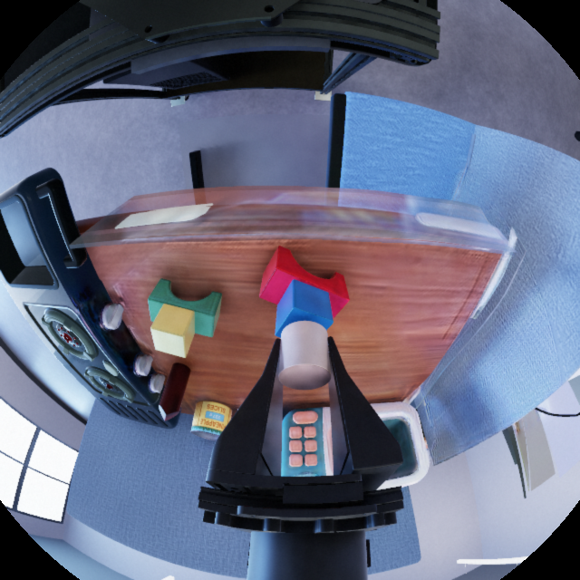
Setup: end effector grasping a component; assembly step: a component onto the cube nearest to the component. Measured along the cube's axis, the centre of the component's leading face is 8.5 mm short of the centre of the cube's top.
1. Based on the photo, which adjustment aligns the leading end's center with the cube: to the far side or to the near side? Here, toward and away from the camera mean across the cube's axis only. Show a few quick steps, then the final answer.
Leading end at (304,336), cube at (303,329)
Gap along the axis ≈ 8.5 mm
Pushed straight on, it lands at (304,325)
Its miss has a component of 3.3 px to the near side
Scale that way ≈ 1.04 px/mm
Offset = 3.3 / 1.04 = 3.2 mm
=> Far side

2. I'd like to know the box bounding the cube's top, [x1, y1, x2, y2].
[274, 306, 334, 347]

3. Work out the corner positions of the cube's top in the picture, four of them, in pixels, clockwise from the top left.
(293,306), (334,321), (312,347), (274,335)

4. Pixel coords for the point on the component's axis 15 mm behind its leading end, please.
(304,356)

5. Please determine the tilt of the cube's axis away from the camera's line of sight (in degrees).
48

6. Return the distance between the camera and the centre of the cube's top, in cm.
16.0 cm

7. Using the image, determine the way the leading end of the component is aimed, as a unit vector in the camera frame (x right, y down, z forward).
[0.03, -0.64, 0.77]
